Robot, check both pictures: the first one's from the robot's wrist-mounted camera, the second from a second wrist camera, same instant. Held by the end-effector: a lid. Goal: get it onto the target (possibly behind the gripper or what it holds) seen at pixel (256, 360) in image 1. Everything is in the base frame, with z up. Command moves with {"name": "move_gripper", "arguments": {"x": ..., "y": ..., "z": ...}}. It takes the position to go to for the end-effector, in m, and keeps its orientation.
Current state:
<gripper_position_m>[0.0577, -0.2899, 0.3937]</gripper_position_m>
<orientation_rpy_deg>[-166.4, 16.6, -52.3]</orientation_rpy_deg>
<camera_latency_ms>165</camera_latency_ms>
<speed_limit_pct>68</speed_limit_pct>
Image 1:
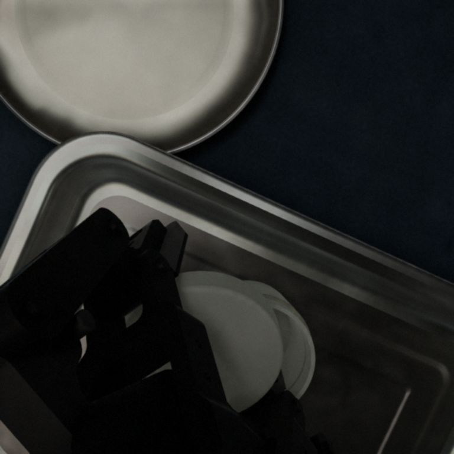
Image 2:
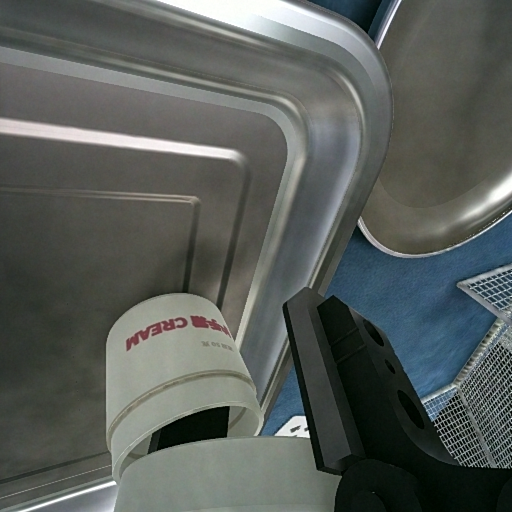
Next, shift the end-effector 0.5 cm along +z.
{"name": "move_gripper", "arguments": {"x": 0.0577, "y": -0.2899, "z": 0.3987}}
